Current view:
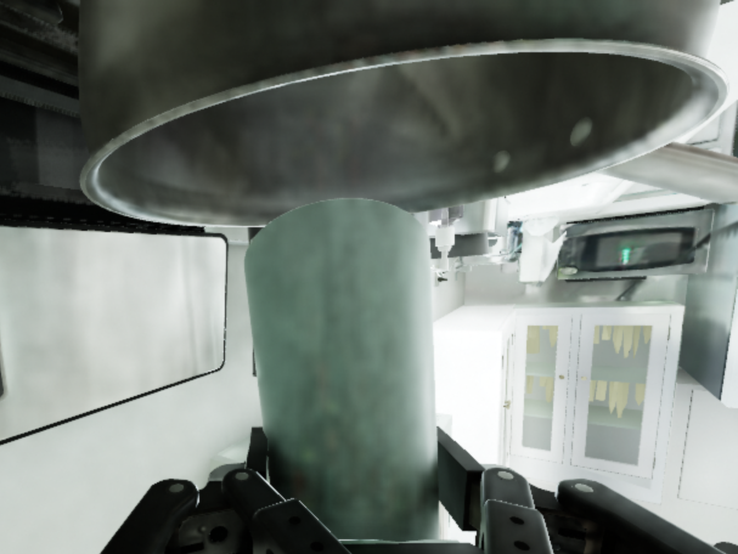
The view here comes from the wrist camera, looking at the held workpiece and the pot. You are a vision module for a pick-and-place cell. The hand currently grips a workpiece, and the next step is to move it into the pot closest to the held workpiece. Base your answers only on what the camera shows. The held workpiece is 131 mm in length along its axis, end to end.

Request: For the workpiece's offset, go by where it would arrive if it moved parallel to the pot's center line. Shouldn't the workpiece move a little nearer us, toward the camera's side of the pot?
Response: Yes

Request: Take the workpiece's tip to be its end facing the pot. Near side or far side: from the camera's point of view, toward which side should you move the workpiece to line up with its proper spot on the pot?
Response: Near side

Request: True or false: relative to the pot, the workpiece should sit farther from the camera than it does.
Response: False

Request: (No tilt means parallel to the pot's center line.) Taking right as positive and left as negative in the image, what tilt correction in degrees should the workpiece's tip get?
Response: 2°

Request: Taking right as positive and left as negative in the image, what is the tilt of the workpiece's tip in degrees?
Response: -2°

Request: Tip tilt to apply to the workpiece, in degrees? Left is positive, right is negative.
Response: -2°

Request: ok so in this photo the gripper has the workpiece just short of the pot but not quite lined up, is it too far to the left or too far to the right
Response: too far to the left

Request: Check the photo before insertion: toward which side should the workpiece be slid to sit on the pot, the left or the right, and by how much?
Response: The right, 8 mm

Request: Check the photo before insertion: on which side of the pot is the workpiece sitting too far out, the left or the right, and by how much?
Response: The left, 8 mm

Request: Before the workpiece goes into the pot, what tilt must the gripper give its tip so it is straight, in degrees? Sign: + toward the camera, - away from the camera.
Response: +35°

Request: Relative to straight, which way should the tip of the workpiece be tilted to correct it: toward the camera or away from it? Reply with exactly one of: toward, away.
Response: toward

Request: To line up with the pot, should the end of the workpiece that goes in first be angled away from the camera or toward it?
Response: toward
